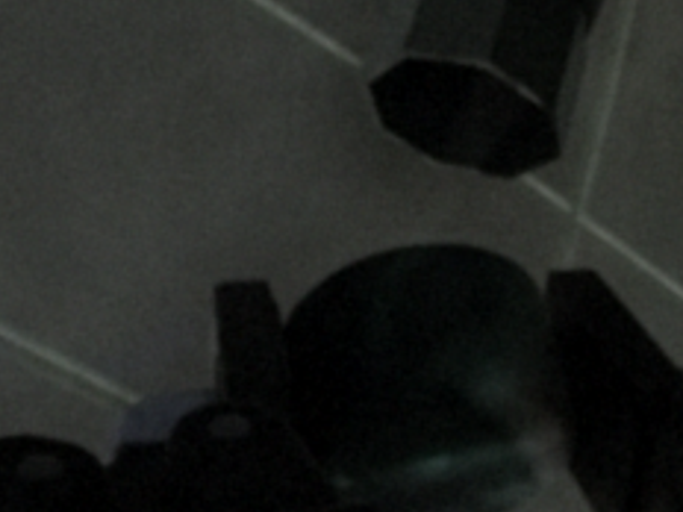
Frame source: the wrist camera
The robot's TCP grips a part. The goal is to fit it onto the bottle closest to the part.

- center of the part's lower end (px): (411, 322)
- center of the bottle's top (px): (461, 119)
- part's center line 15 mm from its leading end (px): (429, 418)
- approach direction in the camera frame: [0.36, -0.88, 0.32]
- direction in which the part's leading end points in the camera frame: [-0.05, -0.81, 0.58]
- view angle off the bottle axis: 57.9°
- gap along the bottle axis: 33 mm
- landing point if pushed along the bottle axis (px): (476, 123)
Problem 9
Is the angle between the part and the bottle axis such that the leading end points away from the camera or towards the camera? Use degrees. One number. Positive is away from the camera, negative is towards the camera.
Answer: 15.6
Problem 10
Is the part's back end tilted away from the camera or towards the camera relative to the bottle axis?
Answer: towards
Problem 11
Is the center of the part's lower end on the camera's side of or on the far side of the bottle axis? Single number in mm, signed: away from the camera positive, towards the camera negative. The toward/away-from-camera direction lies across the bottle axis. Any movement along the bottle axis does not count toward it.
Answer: 0
